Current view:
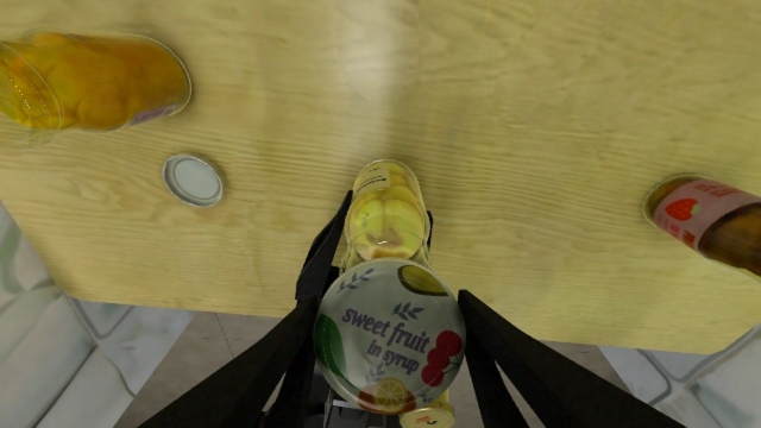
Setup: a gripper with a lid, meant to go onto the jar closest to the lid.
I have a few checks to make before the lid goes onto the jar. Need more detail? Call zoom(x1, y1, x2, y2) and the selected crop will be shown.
zoom(230, 88, 570, 428)
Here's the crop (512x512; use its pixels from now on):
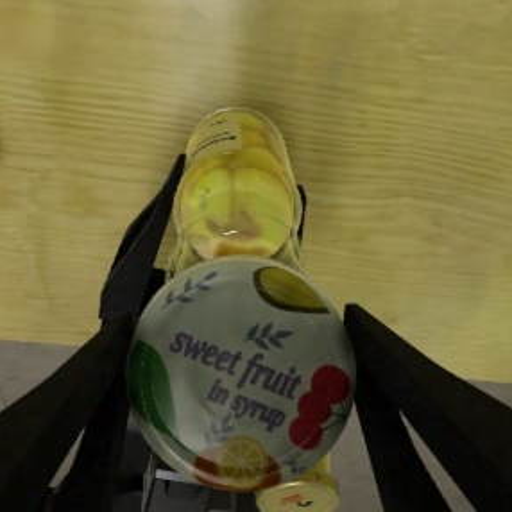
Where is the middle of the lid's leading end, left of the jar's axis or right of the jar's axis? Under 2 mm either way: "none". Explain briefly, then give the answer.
Leading end at x=240, y=363, jar at x=238, y=289
Gap along the axis ≈ 39.5 mm
Pushed straight on, it lands at x=238, y=265
Its miss has a component of 0.6 px right
Scale that way ≈ 2.75 px/mm
Offset = 0.6 / 2.75 = 0.2 mm
=> none
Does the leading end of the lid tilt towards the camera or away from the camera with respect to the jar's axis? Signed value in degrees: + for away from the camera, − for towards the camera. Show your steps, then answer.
If it were straight, the lid would be seen about 54° from end-on
It's seen about 24° from end-on
Its tail end leans 54 - 24 = 30° towards the camera, so its leading end points away from the camera
=> 30
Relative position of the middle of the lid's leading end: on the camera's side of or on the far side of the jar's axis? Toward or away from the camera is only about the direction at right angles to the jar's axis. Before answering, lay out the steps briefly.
Leading end at x=240, y=363, jar at x=238, y=289
Gap along the axis ≈ 39.5 mm
Pushed straight on, it lands at x=238, y=265
Its miss has a component of 23.8 px towards the camera
Scale that way ≈ 2.05 px/mm
Offset = 23.8 / 2.05 = 11.6 mm
=> Camera's side
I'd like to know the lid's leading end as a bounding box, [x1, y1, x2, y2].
[131, 254, 349, 472]
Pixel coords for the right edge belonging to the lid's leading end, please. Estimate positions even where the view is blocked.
x=350, y=362
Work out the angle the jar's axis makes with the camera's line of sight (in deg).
45°
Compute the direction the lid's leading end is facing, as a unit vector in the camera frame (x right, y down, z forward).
[0.02, 0.00, 1.00]
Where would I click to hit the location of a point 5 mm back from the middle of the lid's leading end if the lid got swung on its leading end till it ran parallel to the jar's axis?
x=240, y=380
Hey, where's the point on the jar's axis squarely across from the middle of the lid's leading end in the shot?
x=240, y=389
